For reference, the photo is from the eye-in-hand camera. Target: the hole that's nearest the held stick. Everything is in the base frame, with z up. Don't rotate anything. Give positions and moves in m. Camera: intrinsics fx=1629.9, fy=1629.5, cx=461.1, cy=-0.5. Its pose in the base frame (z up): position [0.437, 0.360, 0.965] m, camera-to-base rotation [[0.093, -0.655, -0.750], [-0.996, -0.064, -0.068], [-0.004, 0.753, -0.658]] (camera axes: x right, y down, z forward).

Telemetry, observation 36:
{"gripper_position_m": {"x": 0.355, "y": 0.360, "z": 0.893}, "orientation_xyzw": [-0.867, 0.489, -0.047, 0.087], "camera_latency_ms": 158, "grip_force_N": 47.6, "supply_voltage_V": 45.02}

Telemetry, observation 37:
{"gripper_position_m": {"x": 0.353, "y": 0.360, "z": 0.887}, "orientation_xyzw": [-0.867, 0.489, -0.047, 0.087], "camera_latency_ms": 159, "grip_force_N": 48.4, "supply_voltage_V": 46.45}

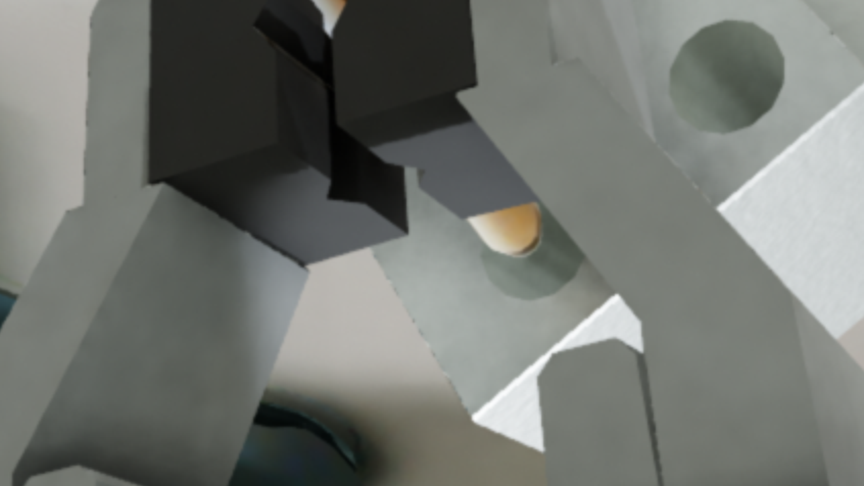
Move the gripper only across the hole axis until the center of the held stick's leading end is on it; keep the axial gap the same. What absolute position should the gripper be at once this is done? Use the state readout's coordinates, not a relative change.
{"x": 0.353, "y": 0.360, "z": 0.886}

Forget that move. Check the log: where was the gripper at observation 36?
{"x": 0.355, "y": 0.360, "z": 0.893}
